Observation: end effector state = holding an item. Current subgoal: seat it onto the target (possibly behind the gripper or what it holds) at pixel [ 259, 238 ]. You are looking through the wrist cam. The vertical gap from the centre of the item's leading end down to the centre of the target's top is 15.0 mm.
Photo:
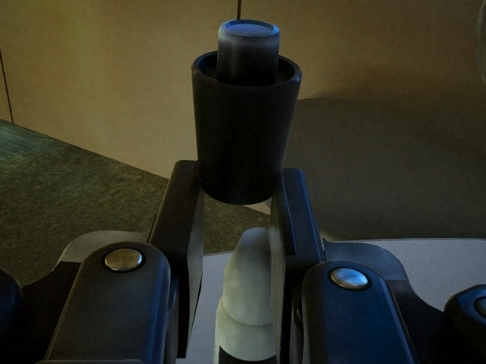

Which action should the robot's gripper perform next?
Shift the item 5.2 mm to the right and 2.4 mm further from the camera. Then slide it straight on.

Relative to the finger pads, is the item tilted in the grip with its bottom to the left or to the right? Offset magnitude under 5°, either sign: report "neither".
neither

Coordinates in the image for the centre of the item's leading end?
(238, 183)

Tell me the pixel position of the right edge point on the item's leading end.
(278, 186)

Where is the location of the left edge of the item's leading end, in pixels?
(199, 180)

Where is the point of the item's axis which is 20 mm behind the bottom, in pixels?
(245, 87)

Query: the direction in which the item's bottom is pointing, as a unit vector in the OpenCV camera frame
[-0.06, 0.84, 0.53]

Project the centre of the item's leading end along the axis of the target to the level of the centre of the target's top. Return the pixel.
(234, 243)
